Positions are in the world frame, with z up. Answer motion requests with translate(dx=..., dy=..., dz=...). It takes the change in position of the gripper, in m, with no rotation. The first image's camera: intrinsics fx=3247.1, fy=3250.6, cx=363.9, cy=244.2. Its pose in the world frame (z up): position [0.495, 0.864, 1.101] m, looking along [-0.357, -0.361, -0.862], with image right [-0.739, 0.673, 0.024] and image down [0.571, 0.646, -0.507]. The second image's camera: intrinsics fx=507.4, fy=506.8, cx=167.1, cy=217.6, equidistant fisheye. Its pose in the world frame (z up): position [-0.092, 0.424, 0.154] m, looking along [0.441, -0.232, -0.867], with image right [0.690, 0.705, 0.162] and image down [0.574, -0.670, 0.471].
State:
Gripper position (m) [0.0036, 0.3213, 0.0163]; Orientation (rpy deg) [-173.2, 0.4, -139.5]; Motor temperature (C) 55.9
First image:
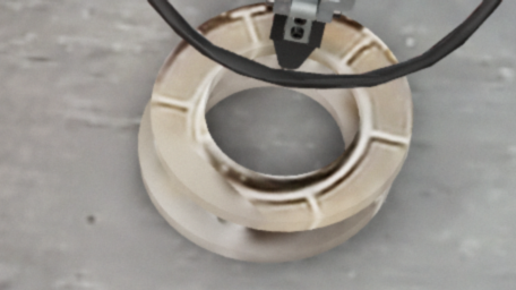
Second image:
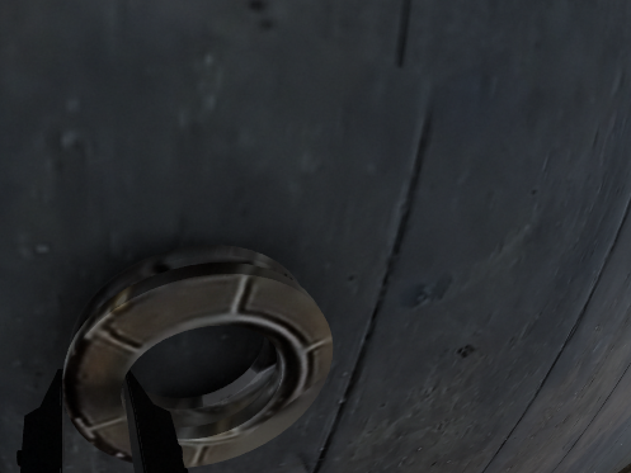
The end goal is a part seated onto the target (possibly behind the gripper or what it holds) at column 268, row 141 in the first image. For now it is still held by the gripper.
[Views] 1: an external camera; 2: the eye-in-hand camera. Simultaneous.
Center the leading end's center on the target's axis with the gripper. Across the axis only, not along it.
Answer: translate(dx=0.0053, dy=-0.0023, dz=0.0000)
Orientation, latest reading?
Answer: [-173.2, 0.4, -139.5]
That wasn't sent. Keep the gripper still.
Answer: translate(dx=0.0000, dy=0.0000, dz=0.0000)
